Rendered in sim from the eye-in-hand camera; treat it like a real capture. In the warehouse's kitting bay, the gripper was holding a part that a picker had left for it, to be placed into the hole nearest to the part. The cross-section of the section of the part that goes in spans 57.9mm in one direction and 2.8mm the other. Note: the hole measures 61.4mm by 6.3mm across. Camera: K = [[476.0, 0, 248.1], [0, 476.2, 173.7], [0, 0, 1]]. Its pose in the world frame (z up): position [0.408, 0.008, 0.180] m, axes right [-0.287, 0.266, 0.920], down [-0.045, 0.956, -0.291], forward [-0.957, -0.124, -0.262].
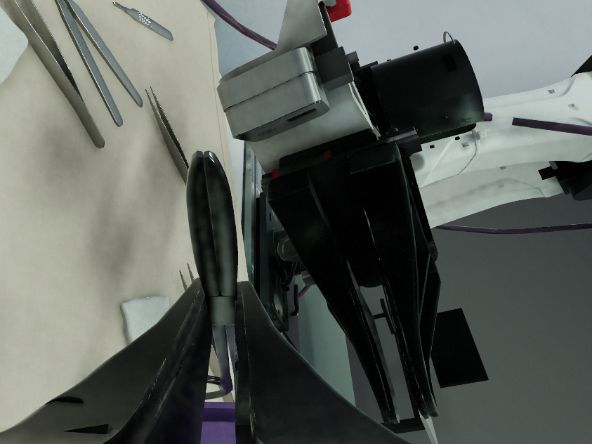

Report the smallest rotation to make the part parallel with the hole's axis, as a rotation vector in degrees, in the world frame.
[3, -3, -11]

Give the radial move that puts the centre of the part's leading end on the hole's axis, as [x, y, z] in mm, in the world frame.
[-3.2, -3.4, -0.5]

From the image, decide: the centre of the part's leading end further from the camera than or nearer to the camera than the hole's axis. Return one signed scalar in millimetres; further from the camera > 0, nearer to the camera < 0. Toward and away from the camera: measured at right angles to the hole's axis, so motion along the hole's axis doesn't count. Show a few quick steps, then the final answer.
Leading end at x=234, y=397, hole at x=235, y=415
Gap along the axis ≈ 28.5 mm
Pushed straight in, it lands at x=236, y=425
Its miss has a component of 10.2 px nearer to the camera
Scale that way ≈ 2.17 px/mm
Offset = 10.2 / 2.17 = 4.7 mm
Answer: -4.7

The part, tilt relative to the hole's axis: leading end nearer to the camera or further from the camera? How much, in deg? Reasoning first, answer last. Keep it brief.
Leading end at x=234, y=397
50 mm back along its center line: x=230, y=360
If it were straight, that would be at x=231, y=333
The difference has a component of 25.8 px nearer to the camera
At about 2.55 px/mm, that's 25.8 / 2.55 = 10.1 mm
Its tail end leans asin(10.1 / 50) = 12° that way, so its leading end points further from the camera
Answer: Further, 12 deg

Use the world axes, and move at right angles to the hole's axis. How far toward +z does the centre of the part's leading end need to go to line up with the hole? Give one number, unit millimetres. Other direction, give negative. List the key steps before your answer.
Move to the right ≈ -0.1 mm, along [-0.33, 0.21, 0.92]
Move further from the camera ≈ 4.7 mm, along [-0.69, -0.72, -0.08]
z: -0.1 × 0.92 + 4.7 × -0.08 = -0.5 mm
Answer: -0.5

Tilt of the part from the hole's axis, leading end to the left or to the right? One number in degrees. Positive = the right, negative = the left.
1
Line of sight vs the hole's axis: 23 deg
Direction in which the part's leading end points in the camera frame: [0.01, 0.62, 0.78]
